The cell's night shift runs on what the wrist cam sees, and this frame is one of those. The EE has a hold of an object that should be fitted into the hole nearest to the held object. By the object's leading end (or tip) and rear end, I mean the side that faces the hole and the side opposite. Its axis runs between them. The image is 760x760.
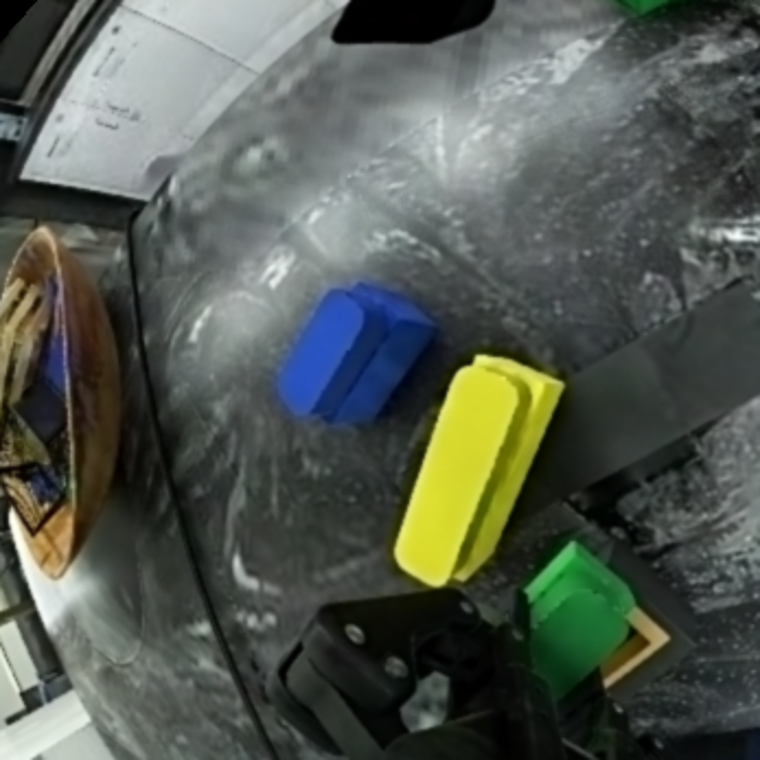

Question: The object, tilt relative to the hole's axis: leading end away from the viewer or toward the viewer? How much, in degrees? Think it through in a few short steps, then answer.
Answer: Leading end at [549, 616]
30 mm back along its center line: [551, 653]
If it were straight, that would be at [529, 654]
The difference has a component of 7.4 px toward the viewer
At about 2.25 px/mm, that's 7.4 / 2.25 = 3.3 mm
Its rear end leans asin(3.3 / 30) = 6° that way, so its leading end points away from the viewer
Answer: 6° away

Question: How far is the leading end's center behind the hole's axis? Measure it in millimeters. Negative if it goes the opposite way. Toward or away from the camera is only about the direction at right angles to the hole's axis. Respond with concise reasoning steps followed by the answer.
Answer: Leading end at [549, 616], hole at [575, 661]
Gap along the axis ≈ 9.0 mm
Pushed straight in, it lands at [553, 607]
Its miss has a component of 42.2 px toward the viewer
Scale that way ≈ 1.91 px/mm
Offset = 42.2 / 1.91 = 22.1 mm
Answer: -22.1

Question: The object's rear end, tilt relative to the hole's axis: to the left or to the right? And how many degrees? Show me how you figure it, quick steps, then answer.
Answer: Leading end at [549, 616]
30 mm back along its center line: [551, 653]
If it were straight, that would be at [529, 654]
The difference has a component of 19.8 px to the right
At about 2.81 px/mm, that's 19.8 / 2.81 = 7.0 mm
Its rear end leans asin(7.0 / 30) = 13° that way, so its leading end points to the left
Answer: 13° right

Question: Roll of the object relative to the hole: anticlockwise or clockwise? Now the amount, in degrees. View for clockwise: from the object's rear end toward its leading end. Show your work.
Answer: Across its leading end, its midline runs from [499, 664] to [601, 563]
Matched to the hole, that would run from [500, 664] to [601, 563]
So it's rolled about 0°
Answer: 0°

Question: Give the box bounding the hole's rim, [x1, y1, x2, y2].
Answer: [505, 594, 651, 715]

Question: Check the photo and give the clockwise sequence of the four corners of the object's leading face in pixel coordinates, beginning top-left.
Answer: [573, 538], [629, 586], [527, 683], [471, 642]

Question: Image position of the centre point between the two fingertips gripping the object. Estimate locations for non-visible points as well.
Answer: [540, 633]

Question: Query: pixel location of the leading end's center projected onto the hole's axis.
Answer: [571, 672]

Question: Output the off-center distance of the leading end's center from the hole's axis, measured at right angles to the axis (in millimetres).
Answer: 28.4
